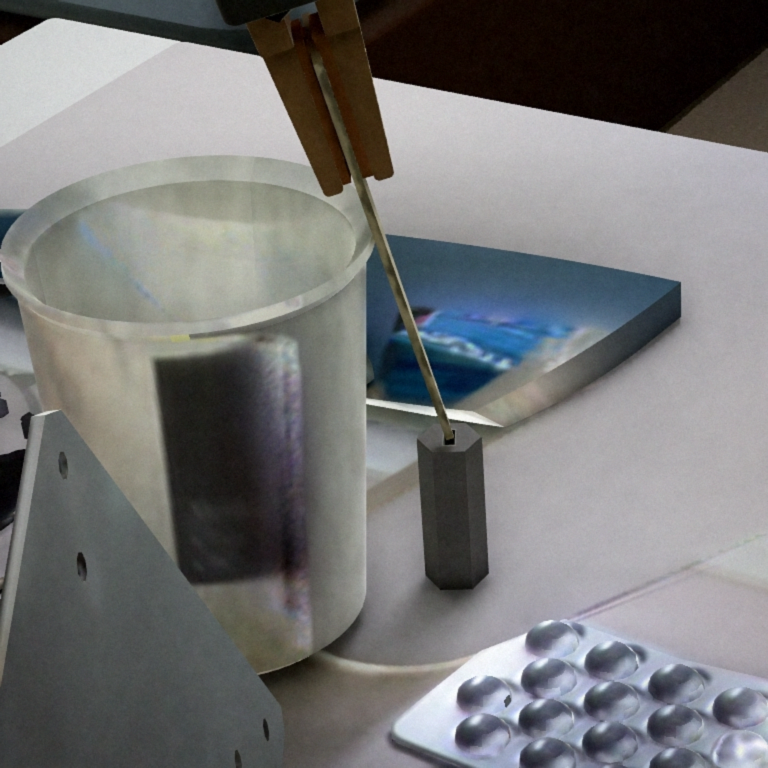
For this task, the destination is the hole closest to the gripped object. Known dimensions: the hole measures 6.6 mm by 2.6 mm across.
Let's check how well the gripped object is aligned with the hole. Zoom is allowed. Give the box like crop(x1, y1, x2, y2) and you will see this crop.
crop(360, 300, 540, 480)
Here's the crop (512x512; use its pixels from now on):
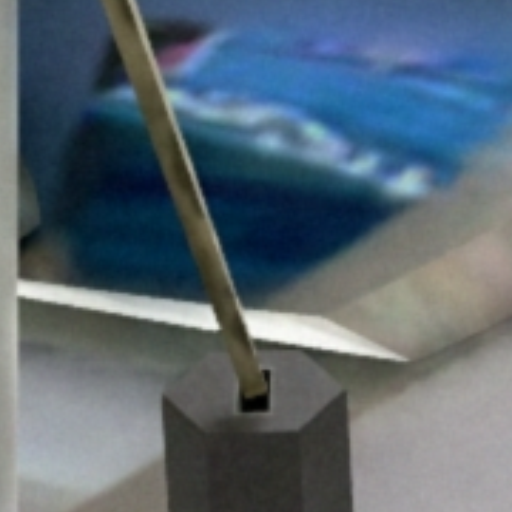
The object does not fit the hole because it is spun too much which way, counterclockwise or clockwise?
counterclockwise
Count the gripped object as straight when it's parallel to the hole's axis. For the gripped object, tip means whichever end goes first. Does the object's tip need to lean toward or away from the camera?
It needs to lean toward the camera.
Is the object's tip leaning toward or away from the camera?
It's leaning away from the camera.
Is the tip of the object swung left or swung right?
It's swung right.
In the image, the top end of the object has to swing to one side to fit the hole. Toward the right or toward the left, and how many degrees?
Toward the right, 13°
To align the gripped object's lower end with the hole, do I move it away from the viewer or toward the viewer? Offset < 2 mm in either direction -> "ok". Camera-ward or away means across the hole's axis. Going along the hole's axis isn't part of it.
away
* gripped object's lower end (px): (255, 392)
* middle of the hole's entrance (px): (253, 391)
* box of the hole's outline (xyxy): [236, 369, 270, 412]
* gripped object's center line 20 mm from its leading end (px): (189, 200)
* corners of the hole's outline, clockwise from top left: (238, 370), (270, 369), (269, 411), (236, 412)
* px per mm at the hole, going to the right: 12.3
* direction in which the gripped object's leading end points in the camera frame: [0.28, 0.77, 0.57]
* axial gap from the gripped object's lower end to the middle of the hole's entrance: 1.7 mm
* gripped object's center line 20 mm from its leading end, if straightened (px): (243, 176)
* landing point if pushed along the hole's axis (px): (256, 409)
